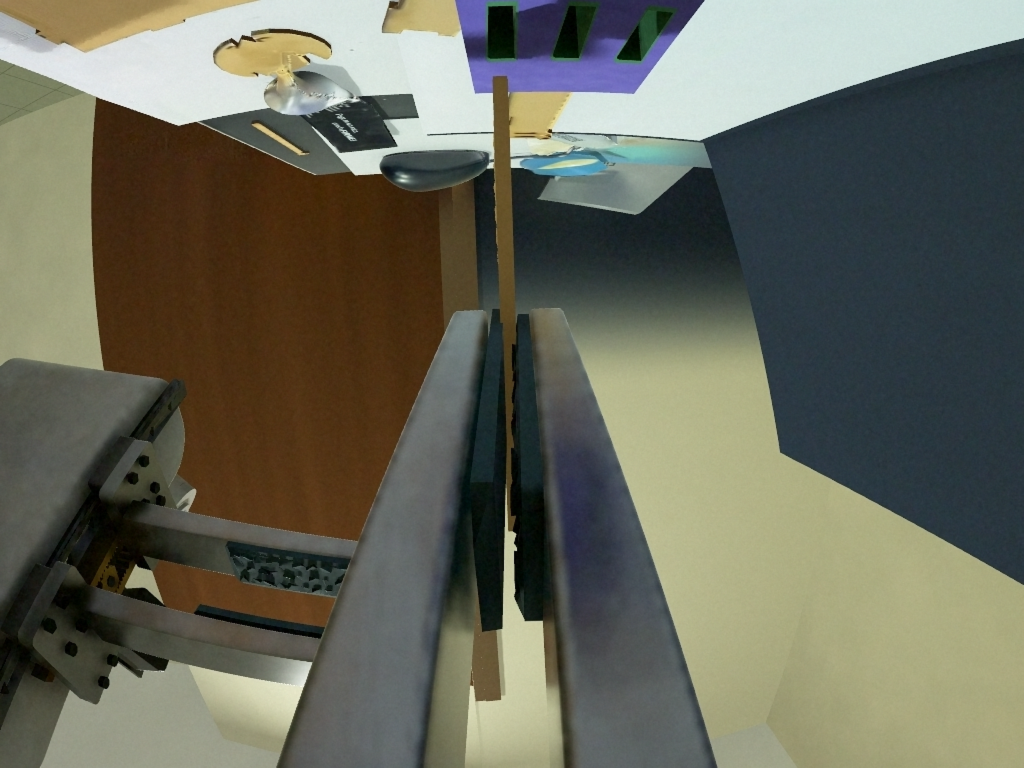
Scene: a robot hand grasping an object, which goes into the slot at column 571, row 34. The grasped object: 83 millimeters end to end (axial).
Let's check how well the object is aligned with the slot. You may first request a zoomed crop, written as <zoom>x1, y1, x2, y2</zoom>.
<zoom>200, 0, 750, 550</zoom>
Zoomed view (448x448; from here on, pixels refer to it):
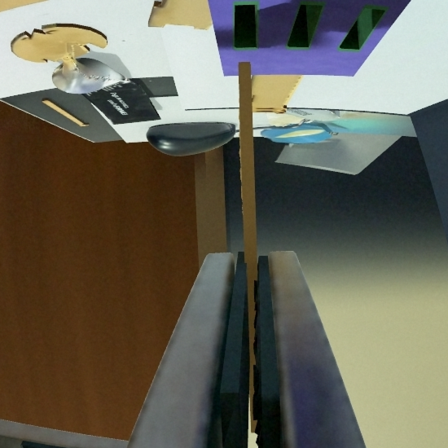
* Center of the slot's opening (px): [302, 28]
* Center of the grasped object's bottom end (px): [244, 69]
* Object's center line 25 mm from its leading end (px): [247, 176]
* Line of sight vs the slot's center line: 65.0 deg
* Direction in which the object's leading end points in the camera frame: [-0.03, -0.97, -0.22]
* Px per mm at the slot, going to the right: 4.5
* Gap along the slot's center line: 9 mm
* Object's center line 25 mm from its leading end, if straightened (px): [247, 176]
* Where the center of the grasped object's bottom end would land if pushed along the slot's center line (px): [243, 35]
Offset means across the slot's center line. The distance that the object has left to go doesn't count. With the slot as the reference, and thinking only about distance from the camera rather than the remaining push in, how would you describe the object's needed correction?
Closer to the camera
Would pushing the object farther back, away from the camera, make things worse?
Yes
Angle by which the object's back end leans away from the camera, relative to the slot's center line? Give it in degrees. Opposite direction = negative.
0.2
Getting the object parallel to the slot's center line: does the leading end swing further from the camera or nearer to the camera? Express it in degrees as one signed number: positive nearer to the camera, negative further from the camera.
-0.2
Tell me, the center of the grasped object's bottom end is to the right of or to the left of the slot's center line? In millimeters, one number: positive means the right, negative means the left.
-13
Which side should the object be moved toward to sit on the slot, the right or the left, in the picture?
right
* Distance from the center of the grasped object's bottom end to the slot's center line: 14 mm
